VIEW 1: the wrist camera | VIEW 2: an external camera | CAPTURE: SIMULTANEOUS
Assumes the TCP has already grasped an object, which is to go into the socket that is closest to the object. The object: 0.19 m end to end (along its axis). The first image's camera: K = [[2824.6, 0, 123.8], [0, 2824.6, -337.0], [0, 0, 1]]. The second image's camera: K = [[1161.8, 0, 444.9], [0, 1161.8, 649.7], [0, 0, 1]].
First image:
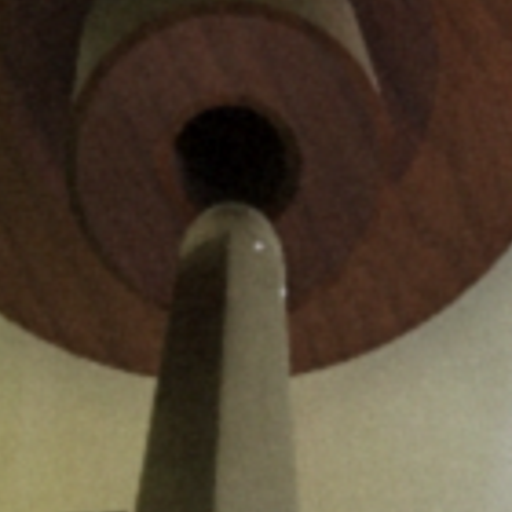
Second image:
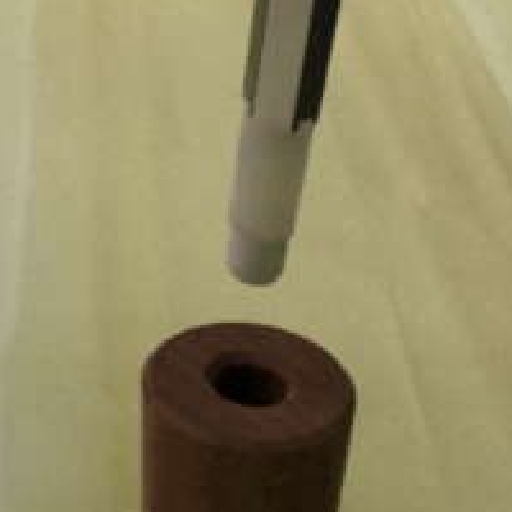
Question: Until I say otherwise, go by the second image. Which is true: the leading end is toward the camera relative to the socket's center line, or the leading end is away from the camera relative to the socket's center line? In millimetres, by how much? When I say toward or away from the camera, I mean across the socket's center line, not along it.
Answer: Away, 2.7 mm
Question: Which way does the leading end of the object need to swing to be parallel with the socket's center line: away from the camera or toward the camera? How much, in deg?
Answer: Toward, 7 degrees
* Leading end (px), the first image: (231, 245)
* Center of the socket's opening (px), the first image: (229, 165)
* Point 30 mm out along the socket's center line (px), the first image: (237, 277)
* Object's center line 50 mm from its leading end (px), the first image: (225, 376)
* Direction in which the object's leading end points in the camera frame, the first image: [0.04, 0.06, 1.00]
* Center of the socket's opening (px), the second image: (251, 378)
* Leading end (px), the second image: (253, 271)
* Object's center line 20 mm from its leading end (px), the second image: (279, 109)
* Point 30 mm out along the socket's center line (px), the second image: (272, 134)
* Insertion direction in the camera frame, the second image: [-0.19, 0.67, 0.72]
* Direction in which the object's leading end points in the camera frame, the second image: [-0.26, 0.57, 0.78]
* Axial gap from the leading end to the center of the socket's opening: 12.7 mm
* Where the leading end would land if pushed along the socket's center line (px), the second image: (245, 364)
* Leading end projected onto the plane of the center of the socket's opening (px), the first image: (228, 200)
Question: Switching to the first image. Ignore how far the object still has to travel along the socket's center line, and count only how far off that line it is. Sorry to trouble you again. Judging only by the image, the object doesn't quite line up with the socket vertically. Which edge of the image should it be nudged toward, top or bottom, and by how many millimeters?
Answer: Top, 2.8 mm
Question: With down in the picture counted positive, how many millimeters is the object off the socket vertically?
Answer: 2.8 mm
